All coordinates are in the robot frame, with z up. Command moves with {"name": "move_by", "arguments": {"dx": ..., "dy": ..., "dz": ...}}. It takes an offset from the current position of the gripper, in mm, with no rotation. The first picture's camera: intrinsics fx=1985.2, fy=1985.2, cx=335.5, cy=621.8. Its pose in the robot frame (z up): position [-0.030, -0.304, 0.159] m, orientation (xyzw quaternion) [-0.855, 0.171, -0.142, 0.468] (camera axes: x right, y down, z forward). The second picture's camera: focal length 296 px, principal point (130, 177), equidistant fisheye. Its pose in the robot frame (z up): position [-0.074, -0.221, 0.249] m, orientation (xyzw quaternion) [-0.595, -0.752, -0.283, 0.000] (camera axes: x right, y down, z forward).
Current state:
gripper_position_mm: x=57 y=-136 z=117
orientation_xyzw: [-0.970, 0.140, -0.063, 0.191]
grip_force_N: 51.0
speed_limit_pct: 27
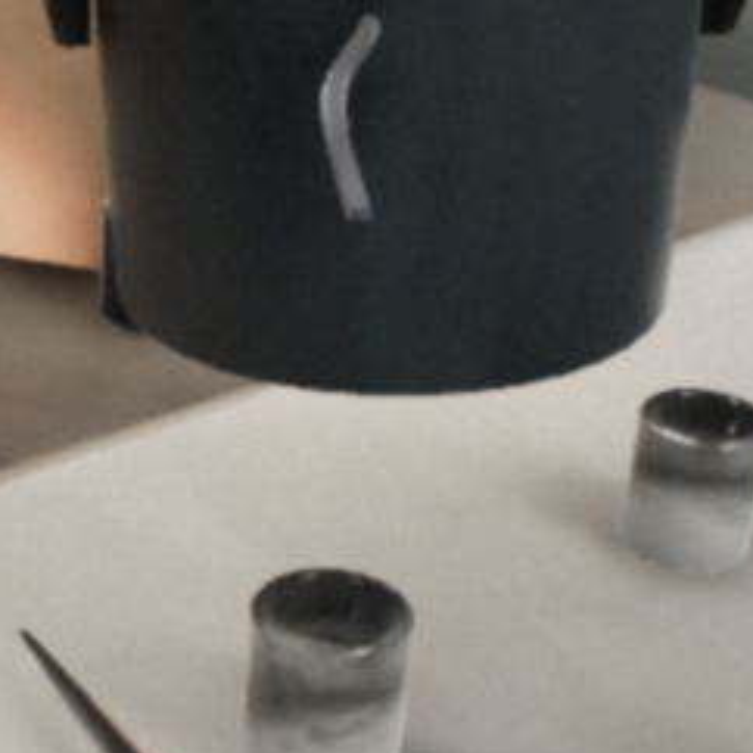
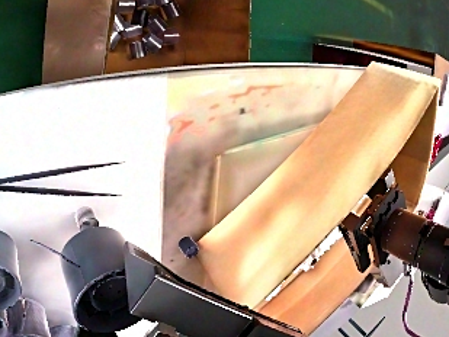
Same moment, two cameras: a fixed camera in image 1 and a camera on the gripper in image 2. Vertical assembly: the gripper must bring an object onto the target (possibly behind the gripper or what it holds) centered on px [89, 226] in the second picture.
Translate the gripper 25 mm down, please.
{"name": "move_by", "arguments": {"dx": 0, "dy": 0, "dz": -25}}
